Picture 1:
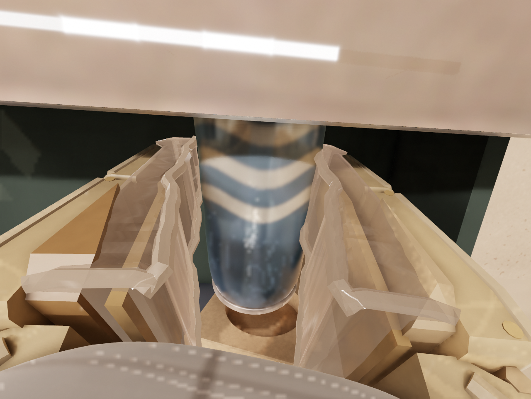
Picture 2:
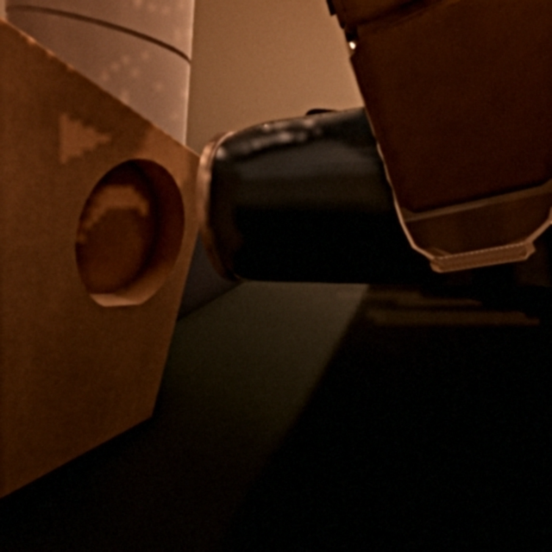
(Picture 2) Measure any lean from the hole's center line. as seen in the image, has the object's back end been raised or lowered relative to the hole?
it's been raised.
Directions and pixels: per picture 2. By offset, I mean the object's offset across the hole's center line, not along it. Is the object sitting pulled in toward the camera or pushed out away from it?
Pushed out away from the camera, 3.4 mm.
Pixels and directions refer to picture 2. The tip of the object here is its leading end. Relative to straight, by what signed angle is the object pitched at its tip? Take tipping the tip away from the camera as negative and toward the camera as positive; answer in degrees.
-3.1°
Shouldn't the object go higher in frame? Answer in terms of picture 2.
No
